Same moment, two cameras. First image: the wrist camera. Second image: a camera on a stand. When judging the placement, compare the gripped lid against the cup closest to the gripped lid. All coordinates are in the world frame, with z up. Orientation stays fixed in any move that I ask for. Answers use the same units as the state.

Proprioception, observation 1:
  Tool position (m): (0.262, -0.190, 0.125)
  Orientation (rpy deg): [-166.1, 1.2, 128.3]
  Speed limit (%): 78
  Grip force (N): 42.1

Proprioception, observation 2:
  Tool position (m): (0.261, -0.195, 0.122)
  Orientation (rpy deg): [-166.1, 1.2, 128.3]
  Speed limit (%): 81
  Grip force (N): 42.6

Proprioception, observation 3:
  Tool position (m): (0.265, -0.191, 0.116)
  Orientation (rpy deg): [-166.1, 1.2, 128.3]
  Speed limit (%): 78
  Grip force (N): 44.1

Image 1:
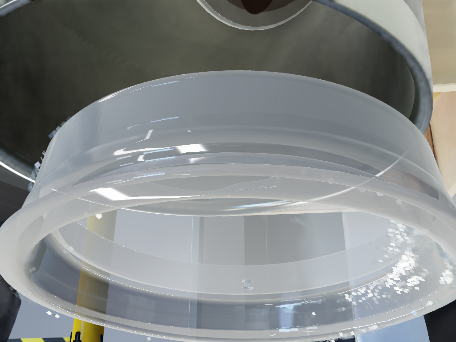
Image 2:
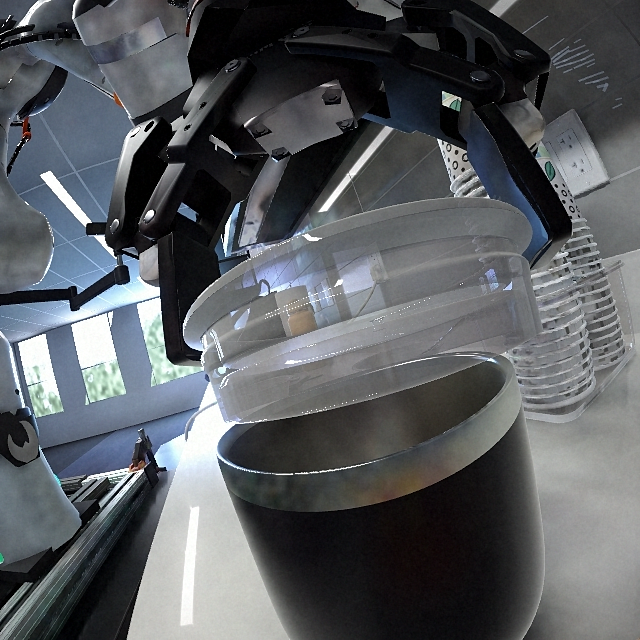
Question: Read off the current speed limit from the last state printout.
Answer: 78%
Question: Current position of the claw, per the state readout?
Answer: (0.265, -0.191, 0.116)
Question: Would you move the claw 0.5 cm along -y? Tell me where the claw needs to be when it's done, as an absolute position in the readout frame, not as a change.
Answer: (0.265, -0.196, 0.116)
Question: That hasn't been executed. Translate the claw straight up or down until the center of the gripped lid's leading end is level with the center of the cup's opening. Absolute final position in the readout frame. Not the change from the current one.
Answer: (0.265, -0.191, 0.110)
